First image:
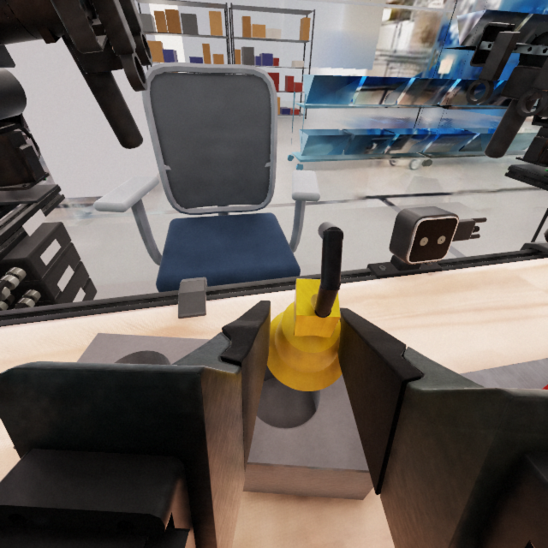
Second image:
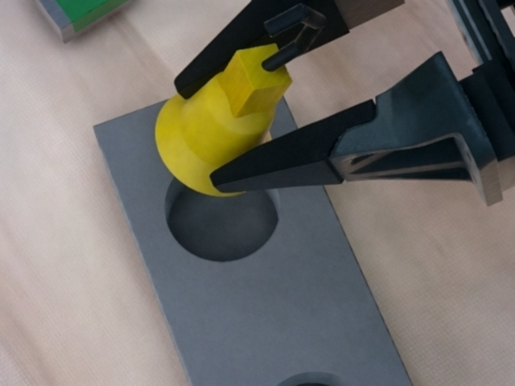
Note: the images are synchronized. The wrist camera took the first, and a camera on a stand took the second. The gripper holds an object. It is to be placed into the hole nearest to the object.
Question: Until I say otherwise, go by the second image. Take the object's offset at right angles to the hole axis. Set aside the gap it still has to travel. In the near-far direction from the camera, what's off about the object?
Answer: It's too far from the camera.

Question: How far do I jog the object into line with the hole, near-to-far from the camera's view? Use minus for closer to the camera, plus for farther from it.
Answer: -7.2 mm

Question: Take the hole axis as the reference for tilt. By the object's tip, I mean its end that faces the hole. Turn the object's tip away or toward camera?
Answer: away

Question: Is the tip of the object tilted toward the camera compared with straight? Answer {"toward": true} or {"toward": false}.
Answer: {"toward": true}

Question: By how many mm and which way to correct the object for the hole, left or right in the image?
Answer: 1.2 mm right

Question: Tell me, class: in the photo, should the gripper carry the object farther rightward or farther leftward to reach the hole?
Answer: It should carry it farther rightward.

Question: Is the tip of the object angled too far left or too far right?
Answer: Too far left

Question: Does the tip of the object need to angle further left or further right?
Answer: Further right
